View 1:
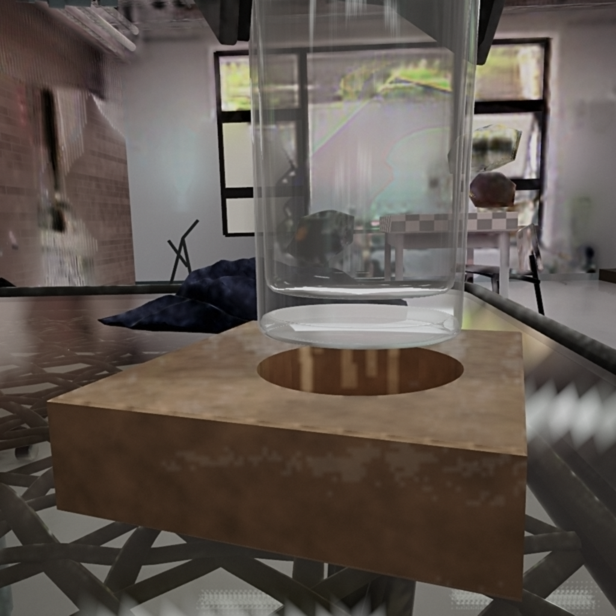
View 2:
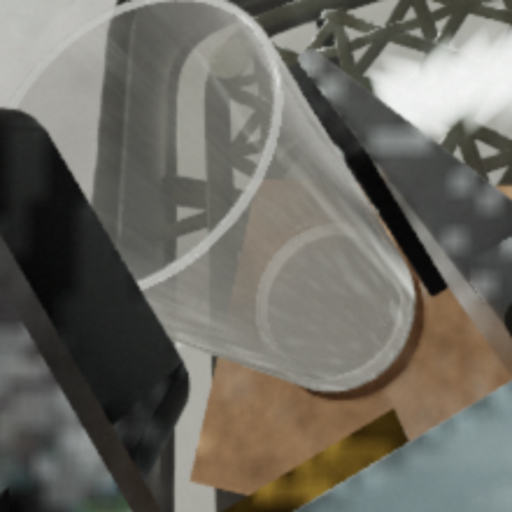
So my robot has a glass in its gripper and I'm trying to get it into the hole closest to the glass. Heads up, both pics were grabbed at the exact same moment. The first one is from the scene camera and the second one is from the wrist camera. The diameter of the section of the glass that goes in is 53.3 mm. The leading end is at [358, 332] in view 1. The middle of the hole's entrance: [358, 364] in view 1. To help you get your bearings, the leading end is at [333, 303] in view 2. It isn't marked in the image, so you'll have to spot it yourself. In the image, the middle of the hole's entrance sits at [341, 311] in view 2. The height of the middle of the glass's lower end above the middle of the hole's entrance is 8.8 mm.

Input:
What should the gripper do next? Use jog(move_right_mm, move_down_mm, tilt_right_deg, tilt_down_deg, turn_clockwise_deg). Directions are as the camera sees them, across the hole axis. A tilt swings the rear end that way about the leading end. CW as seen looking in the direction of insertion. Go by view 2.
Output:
jog(0.0, 0.1, 1, -2, 0)
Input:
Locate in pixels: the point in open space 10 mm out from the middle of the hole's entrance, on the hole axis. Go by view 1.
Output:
[358, 327]
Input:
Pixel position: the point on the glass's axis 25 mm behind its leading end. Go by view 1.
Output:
[359, 237]
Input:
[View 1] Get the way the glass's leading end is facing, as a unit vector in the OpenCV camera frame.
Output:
[0.00, 0.99, 0.12]
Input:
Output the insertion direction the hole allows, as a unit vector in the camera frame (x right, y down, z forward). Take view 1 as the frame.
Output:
[0.02, 0.99, 0.15]
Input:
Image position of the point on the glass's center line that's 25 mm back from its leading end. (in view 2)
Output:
[308, 282]
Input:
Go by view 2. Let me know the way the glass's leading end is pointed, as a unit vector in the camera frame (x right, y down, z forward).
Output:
[0.36, 0.47, 0.80]
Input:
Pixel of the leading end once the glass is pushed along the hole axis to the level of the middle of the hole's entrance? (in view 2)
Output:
[341, 311]
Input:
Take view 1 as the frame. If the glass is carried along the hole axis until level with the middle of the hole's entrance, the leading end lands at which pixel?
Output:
[358, 364]
